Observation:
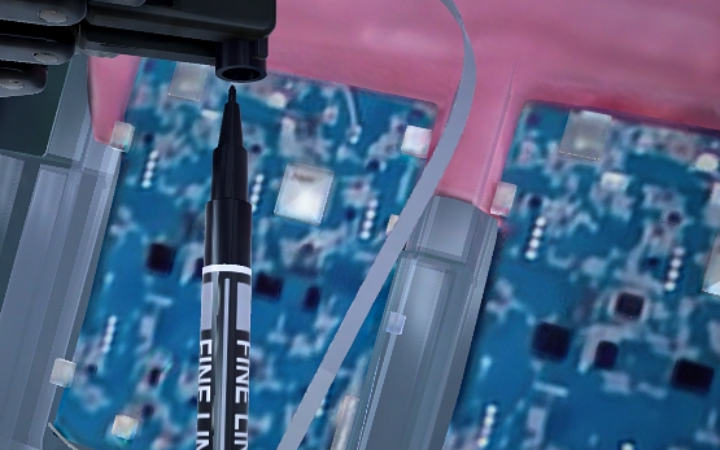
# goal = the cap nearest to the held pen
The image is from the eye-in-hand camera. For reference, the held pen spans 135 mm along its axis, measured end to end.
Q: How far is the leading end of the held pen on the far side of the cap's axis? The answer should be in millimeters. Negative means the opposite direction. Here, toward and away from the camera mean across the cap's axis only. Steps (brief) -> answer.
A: Leading end at x=232, y=85, cap at x=241, y=73
Gap along the axis ≈ 2.6 mm
Pushed straight in, it lands at x=232, y=73
Its miss has a component of 0.2 px nearer to the camera
Scale that way ≈ 1.63 px/mm
Offset = 0.2 / 1.63 = 0.1 mm
=> -0.1
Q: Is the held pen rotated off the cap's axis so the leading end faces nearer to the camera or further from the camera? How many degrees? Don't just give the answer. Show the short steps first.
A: If it were straight, the held pen would be seen about 71° from end-on
It's seen about 65° from end-on
Its back end leans 71 - 65 = 6° nearer to the camera, so its leading end points further from the camera
=> 6° further
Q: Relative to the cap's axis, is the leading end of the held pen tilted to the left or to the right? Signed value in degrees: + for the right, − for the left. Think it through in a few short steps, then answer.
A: Leading end at x=232, y=85
50 mm back along its center line: x=225, y=318
If it were straight, that would be at x=227, y=321
The difference has a component of 1.9 px to the left
At about 4.93 px/mm, that's 1.9 / 4.93 = 0.4 mm
Its back end leans asin(0.4 / 50) = 0° that way
=> 0
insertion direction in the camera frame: [0.02, -1.00, 0.08]
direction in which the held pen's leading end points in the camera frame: [0.02, -0.98, 0.19]
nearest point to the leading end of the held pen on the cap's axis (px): x=240, y=85
